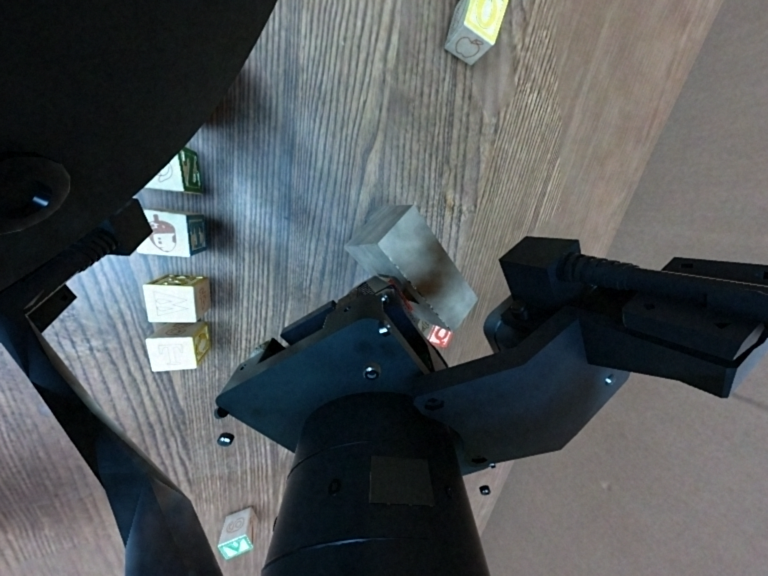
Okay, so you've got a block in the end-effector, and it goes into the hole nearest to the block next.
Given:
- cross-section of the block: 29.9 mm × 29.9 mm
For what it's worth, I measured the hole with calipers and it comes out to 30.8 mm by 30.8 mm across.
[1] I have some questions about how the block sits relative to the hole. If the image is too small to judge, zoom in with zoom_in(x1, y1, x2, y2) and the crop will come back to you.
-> zoom_in(350, 240, 450, 340)
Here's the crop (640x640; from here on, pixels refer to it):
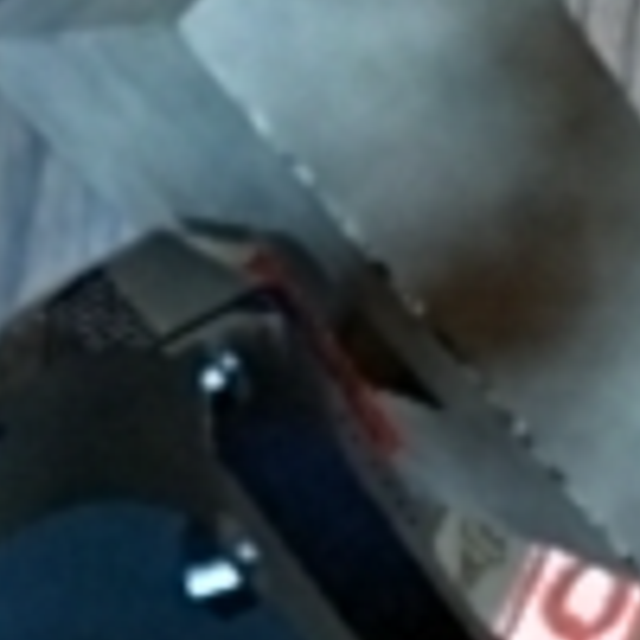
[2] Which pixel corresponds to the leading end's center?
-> (283, 331)
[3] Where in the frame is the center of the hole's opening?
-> (303, 309)
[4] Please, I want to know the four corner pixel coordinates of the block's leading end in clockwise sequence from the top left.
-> (166, 228), (263, 241), (414, 446), (300, 404)
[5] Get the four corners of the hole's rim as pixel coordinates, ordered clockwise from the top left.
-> (168, 212), (293, 234), (450, 413), (311, 368)
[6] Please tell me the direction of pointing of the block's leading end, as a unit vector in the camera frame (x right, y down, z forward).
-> [0.73, -0.65, 0.23]
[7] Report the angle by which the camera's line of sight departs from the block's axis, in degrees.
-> 75
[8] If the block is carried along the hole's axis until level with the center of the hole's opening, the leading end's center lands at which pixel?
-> (308, 302)
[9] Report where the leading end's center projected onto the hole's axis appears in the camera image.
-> (279, 338)
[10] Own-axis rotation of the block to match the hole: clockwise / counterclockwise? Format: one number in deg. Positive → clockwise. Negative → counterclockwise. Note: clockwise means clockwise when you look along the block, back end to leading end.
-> 6
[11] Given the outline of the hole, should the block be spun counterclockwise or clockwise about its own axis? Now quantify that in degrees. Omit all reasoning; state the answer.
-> 6° clockwise
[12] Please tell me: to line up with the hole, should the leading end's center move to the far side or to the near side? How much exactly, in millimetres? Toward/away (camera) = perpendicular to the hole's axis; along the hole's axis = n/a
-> Hard to tell from this view: probably between 0.0 mm and 13.0 mm to the far side. I'd look again from closer, or from another side.
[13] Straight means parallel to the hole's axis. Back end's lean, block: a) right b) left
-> b
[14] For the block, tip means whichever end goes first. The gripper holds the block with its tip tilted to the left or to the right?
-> The tip is tilted to the right.
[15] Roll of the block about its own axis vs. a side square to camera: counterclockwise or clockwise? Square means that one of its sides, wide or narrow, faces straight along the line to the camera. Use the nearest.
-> clockwise
